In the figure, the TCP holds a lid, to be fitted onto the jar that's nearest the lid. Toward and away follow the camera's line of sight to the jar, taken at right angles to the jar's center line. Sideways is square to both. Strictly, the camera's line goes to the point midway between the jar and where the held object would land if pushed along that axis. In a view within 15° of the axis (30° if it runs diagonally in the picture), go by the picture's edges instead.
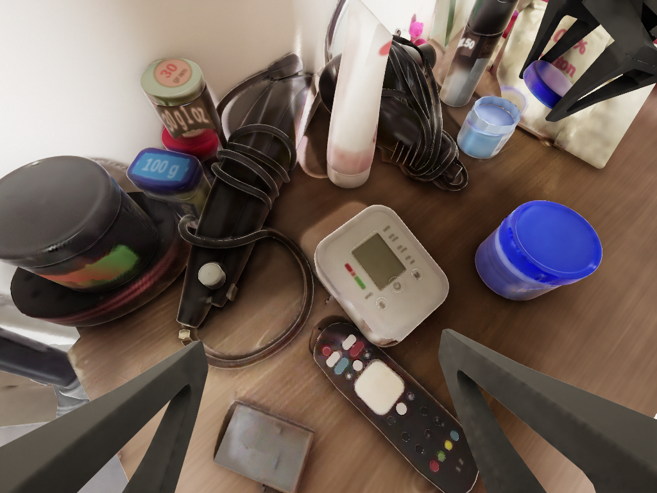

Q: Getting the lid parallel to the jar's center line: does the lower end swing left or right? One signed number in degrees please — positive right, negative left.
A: +16
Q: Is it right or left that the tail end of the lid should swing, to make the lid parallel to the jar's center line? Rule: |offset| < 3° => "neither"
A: left
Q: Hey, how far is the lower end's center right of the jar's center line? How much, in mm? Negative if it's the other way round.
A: +30.1
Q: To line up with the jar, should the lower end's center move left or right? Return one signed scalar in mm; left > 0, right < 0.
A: +30.1
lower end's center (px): (544, 91)
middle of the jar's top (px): (497, 110)
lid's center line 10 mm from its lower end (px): (553, 83)
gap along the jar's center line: 34.8 mm
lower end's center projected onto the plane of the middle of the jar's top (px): (523, 120)
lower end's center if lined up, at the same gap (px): (514, 82)
